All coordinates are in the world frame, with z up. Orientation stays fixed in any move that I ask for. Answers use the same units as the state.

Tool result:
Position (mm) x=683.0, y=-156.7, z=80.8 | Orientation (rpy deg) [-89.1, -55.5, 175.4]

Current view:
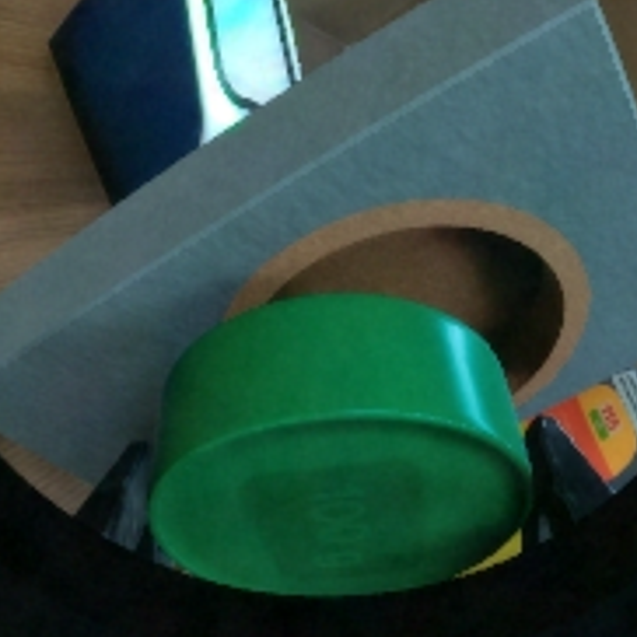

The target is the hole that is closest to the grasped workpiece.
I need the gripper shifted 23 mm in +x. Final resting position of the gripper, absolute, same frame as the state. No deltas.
x=706.0, y=-156.7, z=80.8
